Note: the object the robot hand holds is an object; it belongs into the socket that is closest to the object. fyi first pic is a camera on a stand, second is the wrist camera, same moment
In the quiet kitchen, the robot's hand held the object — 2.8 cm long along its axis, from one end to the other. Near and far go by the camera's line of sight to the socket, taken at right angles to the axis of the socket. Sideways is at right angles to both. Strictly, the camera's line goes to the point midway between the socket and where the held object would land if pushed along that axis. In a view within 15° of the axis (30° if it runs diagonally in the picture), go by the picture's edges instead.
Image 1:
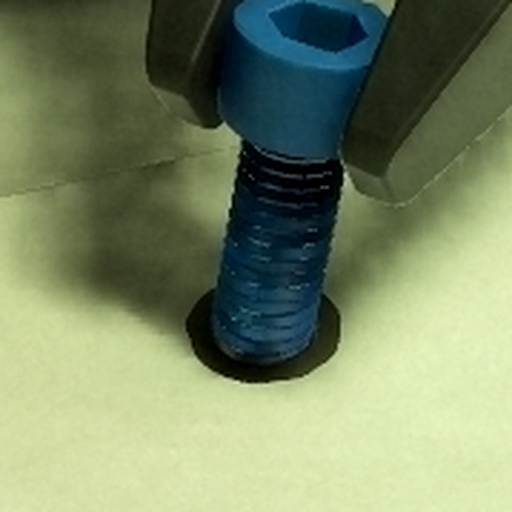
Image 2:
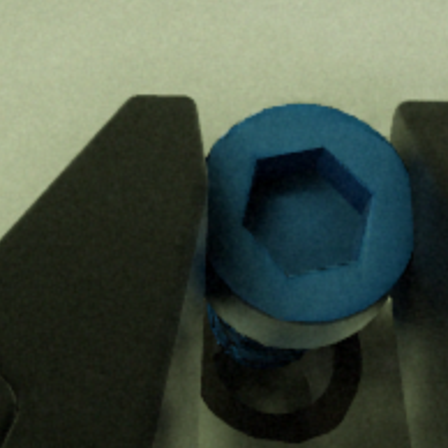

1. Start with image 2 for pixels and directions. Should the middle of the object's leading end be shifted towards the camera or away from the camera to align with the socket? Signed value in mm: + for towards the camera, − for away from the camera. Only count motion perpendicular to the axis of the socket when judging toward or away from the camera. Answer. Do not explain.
2
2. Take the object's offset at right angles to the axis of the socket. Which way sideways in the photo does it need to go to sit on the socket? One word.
right
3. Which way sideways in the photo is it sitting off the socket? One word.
left
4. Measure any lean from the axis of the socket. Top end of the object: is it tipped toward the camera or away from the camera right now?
toward
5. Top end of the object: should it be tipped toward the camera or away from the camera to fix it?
away
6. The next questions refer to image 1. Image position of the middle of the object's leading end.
[261, 330]
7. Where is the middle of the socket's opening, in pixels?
[265, 326]
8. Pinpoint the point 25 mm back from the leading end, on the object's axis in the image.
[311, 61]
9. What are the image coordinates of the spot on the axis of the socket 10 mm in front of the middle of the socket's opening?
[267, 233]
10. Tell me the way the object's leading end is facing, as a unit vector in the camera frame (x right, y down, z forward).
[-0.21, 0.87, 0.44]
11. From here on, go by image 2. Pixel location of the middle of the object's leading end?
[263, 310]
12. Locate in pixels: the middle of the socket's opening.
[273, 353]
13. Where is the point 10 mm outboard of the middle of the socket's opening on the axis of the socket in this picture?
[296, 301]
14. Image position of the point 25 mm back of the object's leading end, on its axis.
[301, 223]
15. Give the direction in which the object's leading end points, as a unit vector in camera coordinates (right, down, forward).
[0.00, 0.41, 0.91]
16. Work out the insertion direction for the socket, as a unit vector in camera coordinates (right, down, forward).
[-0.07, 0.55, 0.83]
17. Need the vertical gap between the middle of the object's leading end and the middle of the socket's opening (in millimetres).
2 mm
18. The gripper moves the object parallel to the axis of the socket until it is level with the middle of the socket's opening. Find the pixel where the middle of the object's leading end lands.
[259, 319]
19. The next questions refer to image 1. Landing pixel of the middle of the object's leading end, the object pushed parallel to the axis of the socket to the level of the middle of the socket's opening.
[260, 348]
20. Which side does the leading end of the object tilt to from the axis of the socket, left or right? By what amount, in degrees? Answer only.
Left, 8 degrees
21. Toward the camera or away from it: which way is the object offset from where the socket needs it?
Toward
